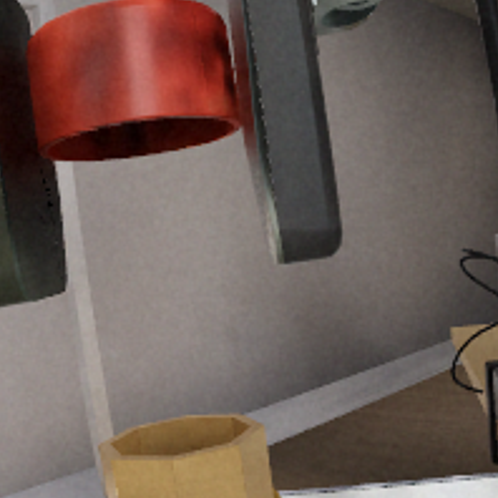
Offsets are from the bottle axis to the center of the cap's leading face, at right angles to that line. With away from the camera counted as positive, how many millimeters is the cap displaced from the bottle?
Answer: 3.6 mm
